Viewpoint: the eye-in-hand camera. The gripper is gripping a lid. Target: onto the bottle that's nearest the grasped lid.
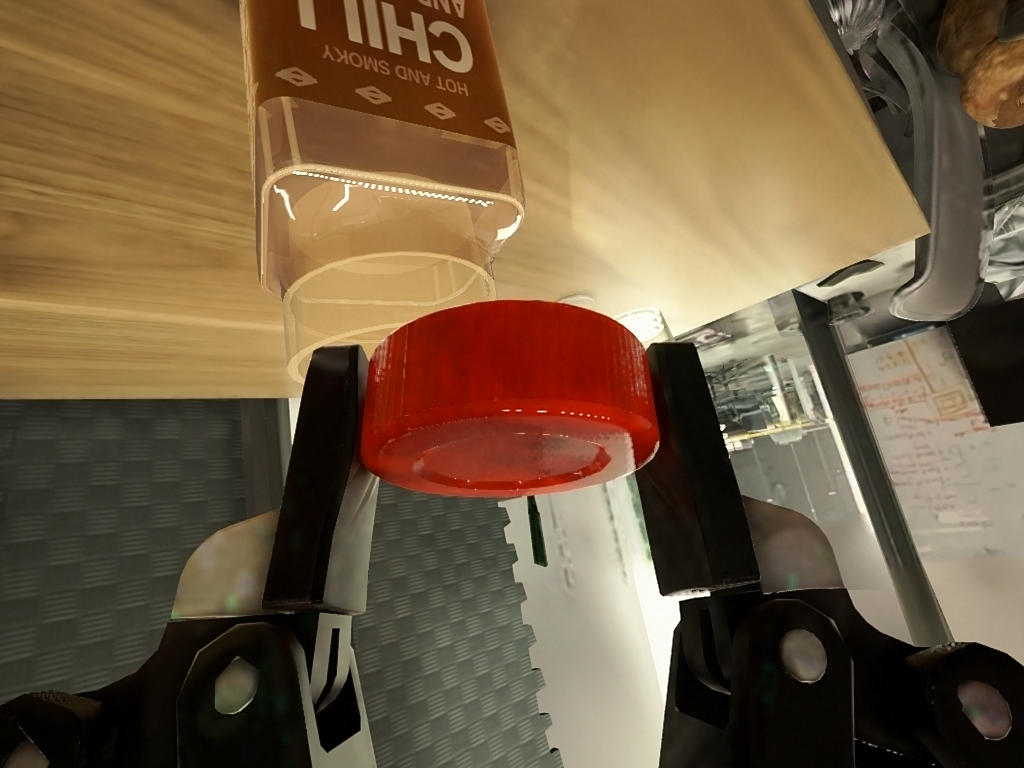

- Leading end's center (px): (508, 378)
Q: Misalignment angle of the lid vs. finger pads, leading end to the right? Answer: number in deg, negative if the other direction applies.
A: 0
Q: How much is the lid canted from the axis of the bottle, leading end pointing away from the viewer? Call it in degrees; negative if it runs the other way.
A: 12
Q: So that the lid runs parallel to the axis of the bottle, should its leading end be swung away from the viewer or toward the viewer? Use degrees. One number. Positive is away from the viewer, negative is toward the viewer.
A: -12
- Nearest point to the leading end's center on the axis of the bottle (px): (409, 405)
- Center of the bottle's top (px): (403, 363)
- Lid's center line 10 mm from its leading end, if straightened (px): (520, 439)
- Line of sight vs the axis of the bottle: 72°
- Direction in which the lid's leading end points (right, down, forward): [-0.05, -0.90, 0.43]
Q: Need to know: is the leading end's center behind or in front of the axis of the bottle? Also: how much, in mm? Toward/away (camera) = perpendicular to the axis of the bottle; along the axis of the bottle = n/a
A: 7 mm in front
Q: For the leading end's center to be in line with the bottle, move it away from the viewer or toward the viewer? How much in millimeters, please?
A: 7 mm away
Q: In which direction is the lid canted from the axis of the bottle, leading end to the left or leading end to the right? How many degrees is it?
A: 9° right
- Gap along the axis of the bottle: 8 mm
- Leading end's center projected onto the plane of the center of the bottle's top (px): (499, 334)
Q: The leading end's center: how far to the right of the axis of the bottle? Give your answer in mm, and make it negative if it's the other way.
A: 17
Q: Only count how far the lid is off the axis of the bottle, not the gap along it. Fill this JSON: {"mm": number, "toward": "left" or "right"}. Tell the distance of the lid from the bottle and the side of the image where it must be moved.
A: {"mm": 17, "toward": "left"}
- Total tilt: 15°
